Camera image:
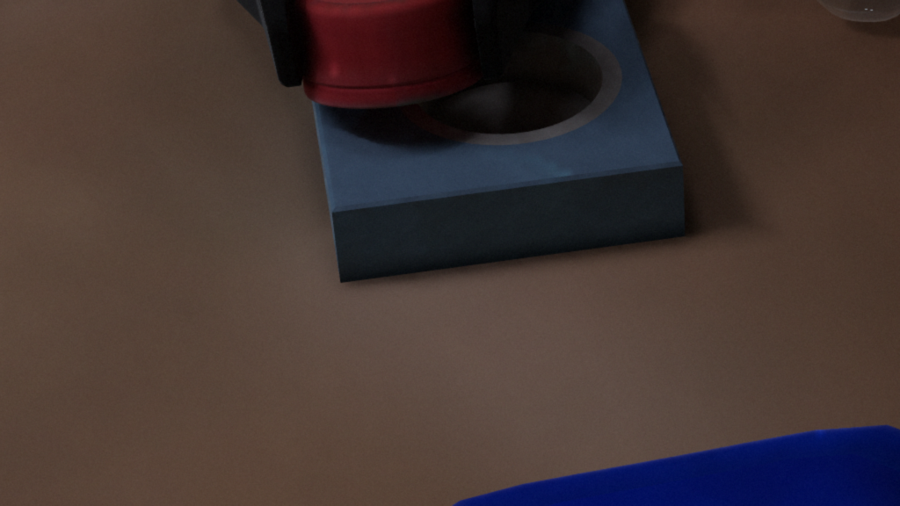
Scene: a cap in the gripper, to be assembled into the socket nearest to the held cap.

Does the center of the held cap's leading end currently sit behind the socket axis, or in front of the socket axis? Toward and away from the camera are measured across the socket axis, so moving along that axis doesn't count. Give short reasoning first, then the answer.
Lower end at (395, 80), socket at (507, 81)
Gap along the axis ≈ 5.6 mm
Pushed straight in, it lands at (398, 106)
Its miss has a component of 15.6 px toward the viewer
Scale that way ≈ 3.03 px/mm
Offset = 15.6 / 3.03 = 5.1 mm
=> In front

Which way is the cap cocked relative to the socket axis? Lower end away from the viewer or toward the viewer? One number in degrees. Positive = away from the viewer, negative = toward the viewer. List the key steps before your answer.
Lower end at (395, 80)
10 mm back along its center line: (388, 25)
If it were straight, that would be at (390, 31)
The difference has a component of 7.8 px away from the viewer
At about 2.98 px/mm, that's 7.8 / 2.98 = 2.6 mm
Its rear end leans asin(2.6 / 10) = 15° that way, so its lower end points toward the viewer
=> -15

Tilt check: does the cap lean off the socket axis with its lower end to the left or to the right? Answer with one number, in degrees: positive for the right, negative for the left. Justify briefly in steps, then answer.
Lower end at (395, 80)
10 mm back along its center line: (388, 25)
If it were straight, that would be at (390, 31)
The difference has a component of 2.1 px to the left
At about 5.77 px/mm, that's 2.1 / 5.77 = 0.4 mm
Its rear end leans asin(0.4 / 10) = 2° that way, so its lower end points to the right
=> 2

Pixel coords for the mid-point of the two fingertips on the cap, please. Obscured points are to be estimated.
(386, 55)

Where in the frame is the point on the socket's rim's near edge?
(514, 133)

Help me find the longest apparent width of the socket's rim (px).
190 px

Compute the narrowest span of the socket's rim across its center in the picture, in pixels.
101 px

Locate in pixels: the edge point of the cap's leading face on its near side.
(395, 107)

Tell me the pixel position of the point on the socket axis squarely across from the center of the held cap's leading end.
(505, 54)
